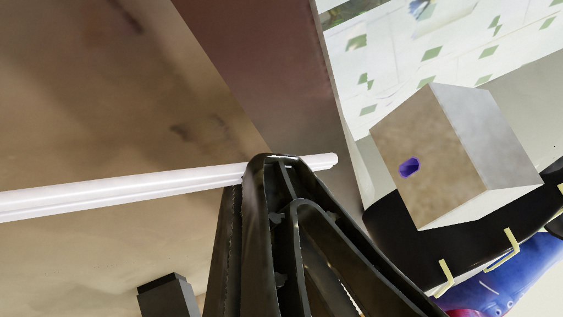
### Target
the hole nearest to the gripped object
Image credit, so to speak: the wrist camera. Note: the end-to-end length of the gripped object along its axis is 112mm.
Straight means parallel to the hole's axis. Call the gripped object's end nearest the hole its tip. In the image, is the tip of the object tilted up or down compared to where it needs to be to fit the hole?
up
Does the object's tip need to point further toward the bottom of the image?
Yes
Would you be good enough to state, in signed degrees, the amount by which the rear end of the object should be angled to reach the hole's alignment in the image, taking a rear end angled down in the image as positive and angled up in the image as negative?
-4°
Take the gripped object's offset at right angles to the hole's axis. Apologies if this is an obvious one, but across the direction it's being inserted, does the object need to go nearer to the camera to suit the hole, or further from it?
nearer
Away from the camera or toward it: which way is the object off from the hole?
away
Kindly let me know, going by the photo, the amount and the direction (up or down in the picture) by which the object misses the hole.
Up, 2.8 mm
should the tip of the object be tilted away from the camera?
no
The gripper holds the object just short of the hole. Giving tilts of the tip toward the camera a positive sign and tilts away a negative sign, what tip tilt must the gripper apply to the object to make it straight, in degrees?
+2°
